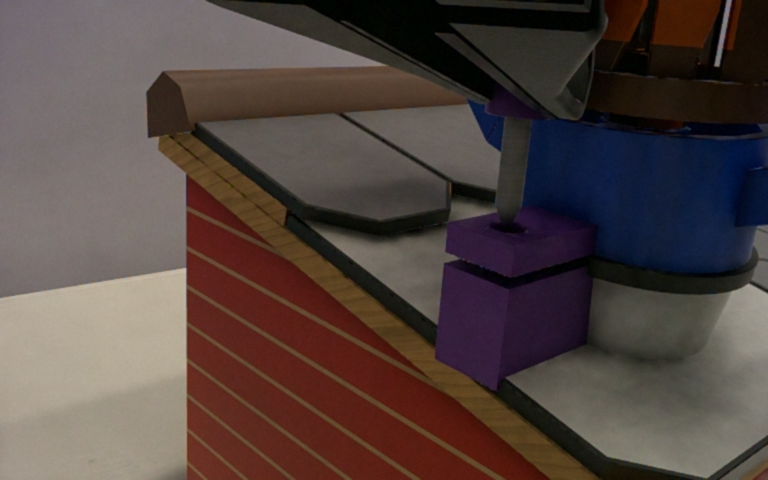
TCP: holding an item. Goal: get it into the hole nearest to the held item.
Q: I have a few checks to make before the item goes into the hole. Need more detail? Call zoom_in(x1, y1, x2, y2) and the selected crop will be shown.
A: zoom_in(410, 70, 630, 290)
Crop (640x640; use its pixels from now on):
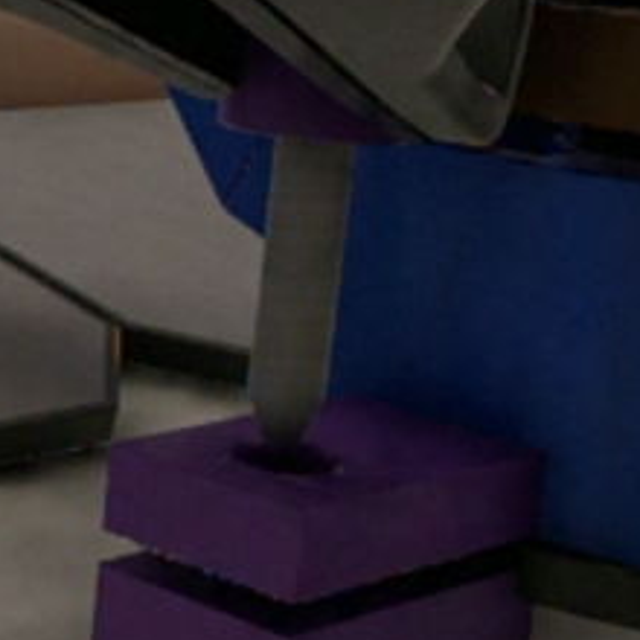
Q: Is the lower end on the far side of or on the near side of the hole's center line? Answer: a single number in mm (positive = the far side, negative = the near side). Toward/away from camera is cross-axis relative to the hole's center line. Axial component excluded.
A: -2.3
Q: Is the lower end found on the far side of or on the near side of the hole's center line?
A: near side
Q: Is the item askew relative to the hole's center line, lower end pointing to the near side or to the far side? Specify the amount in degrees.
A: 4 degrees to the near side
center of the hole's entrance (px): (286, 456)
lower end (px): (280, 442)
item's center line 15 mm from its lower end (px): (302, 251)
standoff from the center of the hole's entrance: 1.7 mm
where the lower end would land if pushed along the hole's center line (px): (277, 463)
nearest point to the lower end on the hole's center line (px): (288, 435)
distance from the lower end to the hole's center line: 2.4 mm
